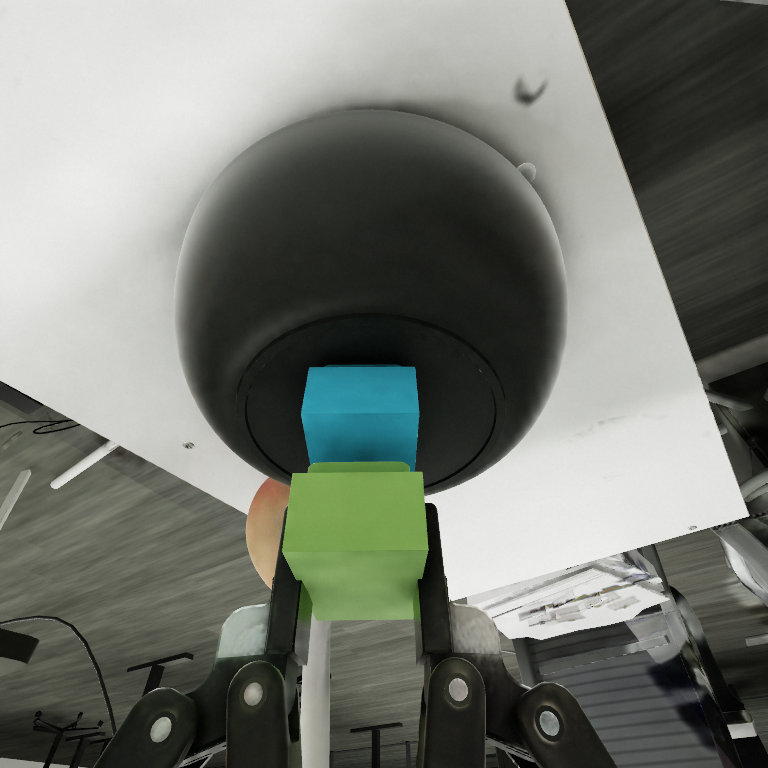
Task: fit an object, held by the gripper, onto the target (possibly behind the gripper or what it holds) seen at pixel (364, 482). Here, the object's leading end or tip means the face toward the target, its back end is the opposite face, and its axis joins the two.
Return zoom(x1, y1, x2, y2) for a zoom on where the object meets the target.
zoom(250, 370, 510, 630)
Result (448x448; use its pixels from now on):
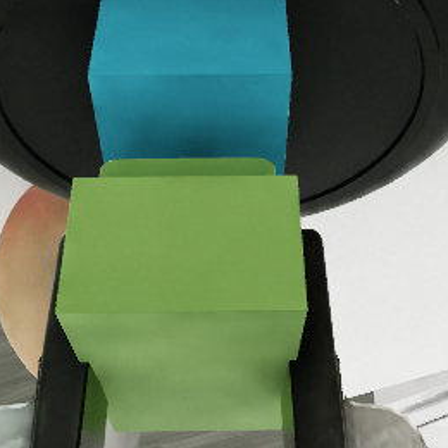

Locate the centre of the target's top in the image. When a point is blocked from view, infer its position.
(196, 194)

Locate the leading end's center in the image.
(194, 240)

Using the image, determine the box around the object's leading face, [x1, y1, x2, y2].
[97, 155, 276, 301]

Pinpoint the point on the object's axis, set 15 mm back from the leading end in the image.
(192, 326)

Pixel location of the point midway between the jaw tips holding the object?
(193, 247)

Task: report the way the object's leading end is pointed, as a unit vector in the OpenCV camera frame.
[-0.01, -0.77, 0.64]

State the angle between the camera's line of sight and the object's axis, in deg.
66

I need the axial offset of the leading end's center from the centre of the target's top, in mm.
9

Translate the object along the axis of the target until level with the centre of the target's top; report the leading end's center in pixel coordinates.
(195, 199)

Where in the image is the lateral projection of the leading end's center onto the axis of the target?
(195, 235)

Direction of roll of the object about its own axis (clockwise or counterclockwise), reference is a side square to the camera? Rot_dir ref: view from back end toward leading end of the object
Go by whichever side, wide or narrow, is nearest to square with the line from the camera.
counterclockwise

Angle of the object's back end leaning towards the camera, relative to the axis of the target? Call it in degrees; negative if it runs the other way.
-7

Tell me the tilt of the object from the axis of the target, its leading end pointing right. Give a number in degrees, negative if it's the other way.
-1

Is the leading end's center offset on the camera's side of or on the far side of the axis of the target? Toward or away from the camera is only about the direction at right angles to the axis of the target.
far side

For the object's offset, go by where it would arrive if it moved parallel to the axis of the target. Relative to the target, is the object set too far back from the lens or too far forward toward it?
Too far back from the lens, 2 mm.

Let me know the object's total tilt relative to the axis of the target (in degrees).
7
